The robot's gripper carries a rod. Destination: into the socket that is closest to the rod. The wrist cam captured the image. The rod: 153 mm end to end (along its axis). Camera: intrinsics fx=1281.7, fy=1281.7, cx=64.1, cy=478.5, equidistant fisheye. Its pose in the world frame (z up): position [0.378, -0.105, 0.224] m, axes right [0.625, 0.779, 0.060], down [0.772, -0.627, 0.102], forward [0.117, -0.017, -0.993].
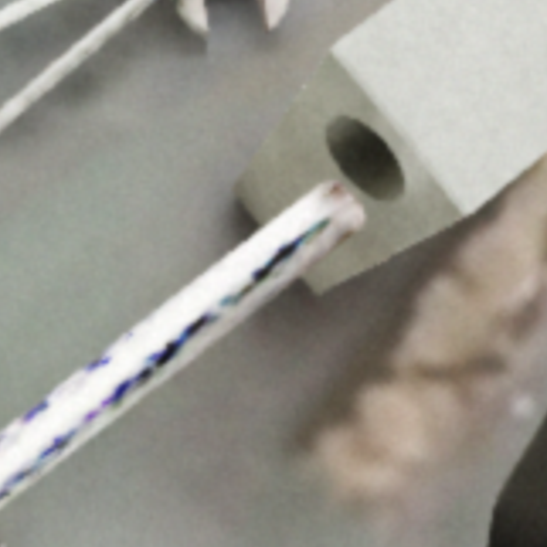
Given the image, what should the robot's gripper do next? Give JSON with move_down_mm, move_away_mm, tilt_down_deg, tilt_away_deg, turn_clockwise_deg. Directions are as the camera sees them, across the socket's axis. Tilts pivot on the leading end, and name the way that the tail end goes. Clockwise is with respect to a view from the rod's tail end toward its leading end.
{"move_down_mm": -2.4, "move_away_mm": 0.4, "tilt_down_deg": 1, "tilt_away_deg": -6, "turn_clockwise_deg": 0}
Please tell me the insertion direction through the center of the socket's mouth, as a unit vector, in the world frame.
[0.00, 1.00, 0.00]
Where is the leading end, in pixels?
[346, 201]
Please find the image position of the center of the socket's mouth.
[363, 159]
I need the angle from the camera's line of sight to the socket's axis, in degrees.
72
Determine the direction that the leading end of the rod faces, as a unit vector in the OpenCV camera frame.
[0.79, -0.61, -0.12]
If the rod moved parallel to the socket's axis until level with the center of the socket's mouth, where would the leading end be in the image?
[378, 176]
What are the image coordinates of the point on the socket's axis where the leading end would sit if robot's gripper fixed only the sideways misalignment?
[331, 184]
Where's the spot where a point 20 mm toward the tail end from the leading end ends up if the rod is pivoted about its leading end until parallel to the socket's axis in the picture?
[202, 316]
